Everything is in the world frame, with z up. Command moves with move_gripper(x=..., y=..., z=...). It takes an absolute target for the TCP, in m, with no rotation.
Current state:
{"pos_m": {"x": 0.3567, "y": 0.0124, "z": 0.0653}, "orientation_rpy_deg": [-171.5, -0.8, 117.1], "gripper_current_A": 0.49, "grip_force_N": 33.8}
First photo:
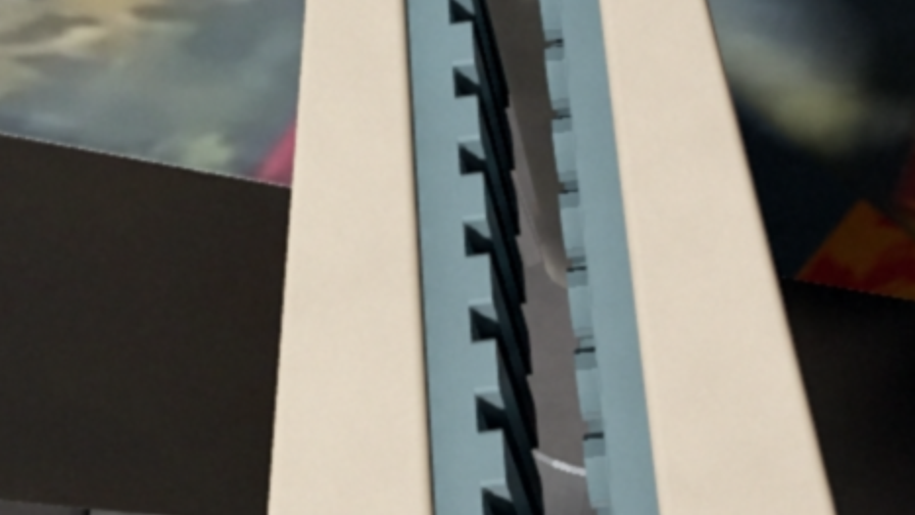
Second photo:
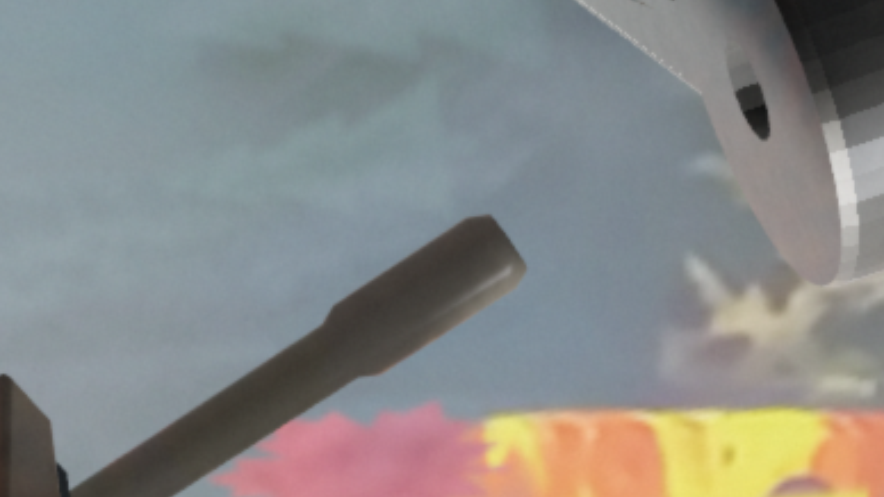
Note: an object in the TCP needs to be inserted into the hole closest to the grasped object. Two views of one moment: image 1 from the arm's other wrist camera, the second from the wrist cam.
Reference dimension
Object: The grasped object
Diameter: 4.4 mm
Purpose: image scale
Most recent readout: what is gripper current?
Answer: 0.49 A
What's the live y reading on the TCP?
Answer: 0.0124
